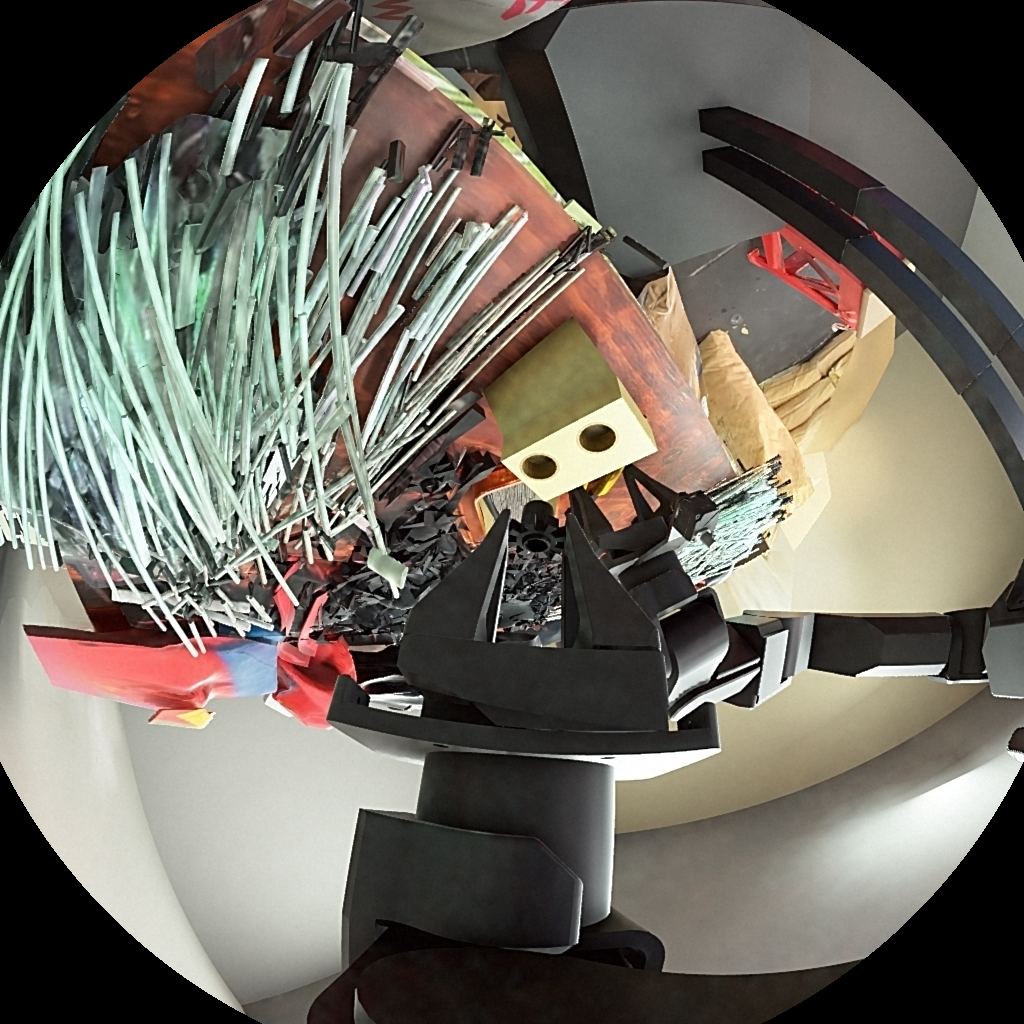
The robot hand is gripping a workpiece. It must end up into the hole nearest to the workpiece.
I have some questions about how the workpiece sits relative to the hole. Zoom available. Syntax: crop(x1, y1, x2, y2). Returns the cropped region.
crop(430, 400, 630, 600)
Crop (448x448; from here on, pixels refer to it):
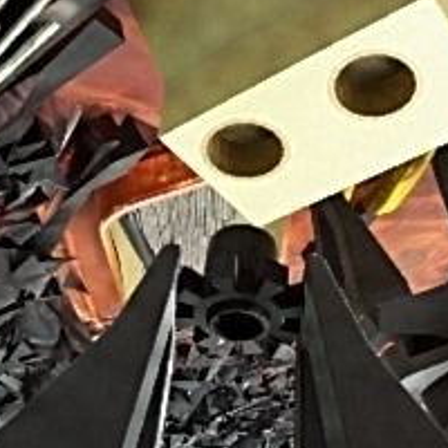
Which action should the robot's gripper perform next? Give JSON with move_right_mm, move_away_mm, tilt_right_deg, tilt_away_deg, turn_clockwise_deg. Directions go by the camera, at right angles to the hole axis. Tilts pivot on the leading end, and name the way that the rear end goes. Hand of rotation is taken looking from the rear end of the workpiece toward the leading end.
{"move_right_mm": -0.1, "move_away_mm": 8.5, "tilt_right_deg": 1, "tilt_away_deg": 0, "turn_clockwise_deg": 0}
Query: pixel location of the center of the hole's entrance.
(245, 151)
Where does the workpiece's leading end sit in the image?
(242, 243)
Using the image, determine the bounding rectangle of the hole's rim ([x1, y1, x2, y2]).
[206, 122, 284, 178]
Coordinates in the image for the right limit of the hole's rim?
(284, 152)
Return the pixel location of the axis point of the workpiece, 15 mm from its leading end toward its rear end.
(239, 304)
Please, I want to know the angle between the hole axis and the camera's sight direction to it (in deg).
45
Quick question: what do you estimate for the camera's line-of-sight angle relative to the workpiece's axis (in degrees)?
51
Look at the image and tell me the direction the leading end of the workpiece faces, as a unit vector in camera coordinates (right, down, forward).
[0.09, -0.78, 0.62]
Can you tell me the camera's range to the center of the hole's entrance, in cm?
20.4 cm
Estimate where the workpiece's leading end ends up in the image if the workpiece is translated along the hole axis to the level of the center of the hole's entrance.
(246, 124)
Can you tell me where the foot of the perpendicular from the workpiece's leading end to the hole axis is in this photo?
(241, 269)
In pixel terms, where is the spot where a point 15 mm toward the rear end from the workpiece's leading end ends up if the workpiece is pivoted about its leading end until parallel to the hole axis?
(240, 305)
